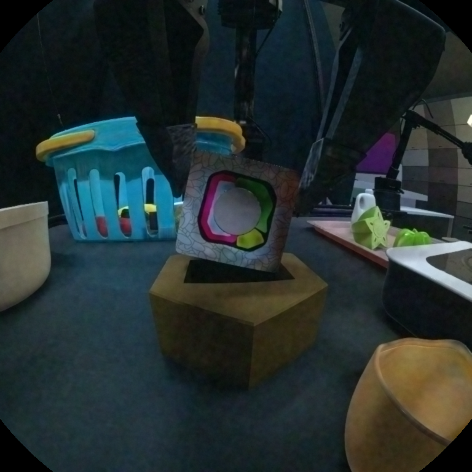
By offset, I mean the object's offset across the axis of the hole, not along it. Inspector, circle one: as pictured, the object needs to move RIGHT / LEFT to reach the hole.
Right
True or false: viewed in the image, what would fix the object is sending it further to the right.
True
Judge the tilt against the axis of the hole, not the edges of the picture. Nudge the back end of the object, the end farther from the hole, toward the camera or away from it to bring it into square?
Toward the camera
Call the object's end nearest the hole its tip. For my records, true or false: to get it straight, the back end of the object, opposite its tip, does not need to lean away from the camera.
True
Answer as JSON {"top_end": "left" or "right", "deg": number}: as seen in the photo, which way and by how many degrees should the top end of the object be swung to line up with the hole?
{"top_end": "left", "deg": 11}
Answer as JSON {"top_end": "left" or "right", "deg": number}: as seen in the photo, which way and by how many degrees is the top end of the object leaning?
{"top_end": "right", "deg": 11}
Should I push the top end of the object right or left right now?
Left
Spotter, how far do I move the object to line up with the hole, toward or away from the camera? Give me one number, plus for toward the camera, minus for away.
+3.4 mm
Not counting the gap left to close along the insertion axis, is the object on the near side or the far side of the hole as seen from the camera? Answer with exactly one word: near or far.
far
